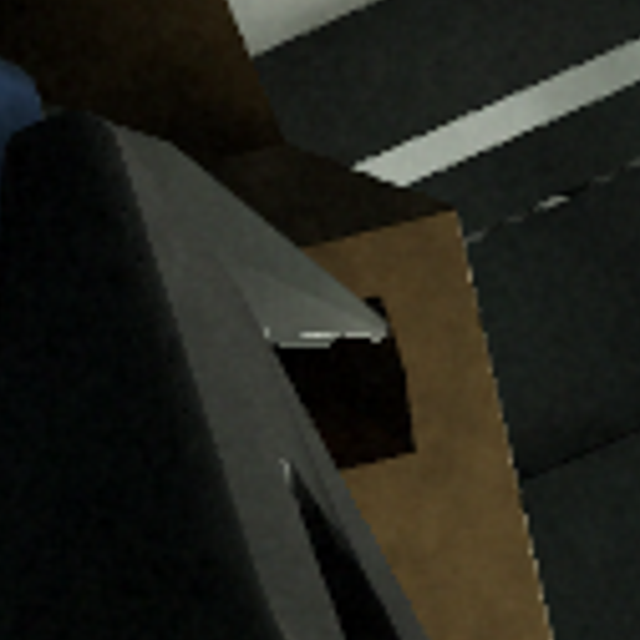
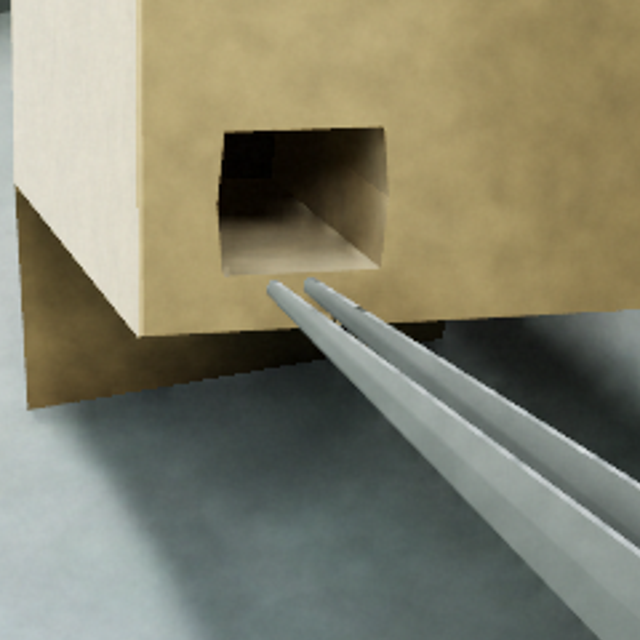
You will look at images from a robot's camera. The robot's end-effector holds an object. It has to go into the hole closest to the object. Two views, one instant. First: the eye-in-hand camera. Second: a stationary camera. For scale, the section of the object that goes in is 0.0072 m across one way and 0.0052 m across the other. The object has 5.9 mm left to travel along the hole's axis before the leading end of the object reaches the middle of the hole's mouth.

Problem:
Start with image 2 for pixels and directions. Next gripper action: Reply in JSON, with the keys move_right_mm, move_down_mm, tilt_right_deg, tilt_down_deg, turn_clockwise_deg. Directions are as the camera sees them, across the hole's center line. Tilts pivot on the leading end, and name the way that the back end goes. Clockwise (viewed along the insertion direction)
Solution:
{"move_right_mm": 2.6, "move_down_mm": -4.1, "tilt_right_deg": -22, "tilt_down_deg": -17, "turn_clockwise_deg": -8}
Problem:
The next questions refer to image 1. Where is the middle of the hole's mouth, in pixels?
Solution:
(309, 396)
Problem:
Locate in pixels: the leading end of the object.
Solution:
(356, 331)
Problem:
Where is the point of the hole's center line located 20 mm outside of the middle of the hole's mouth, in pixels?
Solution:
(387, 454)
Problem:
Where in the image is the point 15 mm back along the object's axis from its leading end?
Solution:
(289, 311)
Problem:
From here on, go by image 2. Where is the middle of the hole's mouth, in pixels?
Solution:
(303, 201)
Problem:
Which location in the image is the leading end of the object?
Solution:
(288, 284)
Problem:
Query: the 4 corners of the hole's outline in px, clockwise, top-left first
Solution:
(217, 132), (389, 126), (387, 268), (217, 276)
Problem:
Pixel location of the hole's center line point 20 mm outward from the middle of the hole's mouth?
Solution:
(386, 270)
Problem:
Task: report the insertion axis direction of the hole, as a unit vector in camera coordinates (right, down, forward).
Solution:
[-0.30, -0.25, 0.92]
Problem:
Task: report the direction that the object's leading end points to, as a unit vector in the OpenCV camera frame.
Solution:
[-0.61, -0.48, 0.63]
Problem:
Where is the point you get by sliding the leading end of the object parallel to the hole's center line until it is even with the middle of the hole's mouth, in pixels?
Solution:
(266, 263)
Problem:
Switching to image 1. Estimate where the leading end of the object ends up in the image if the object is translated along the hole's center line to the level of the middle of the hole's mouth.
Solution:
(334, 318)
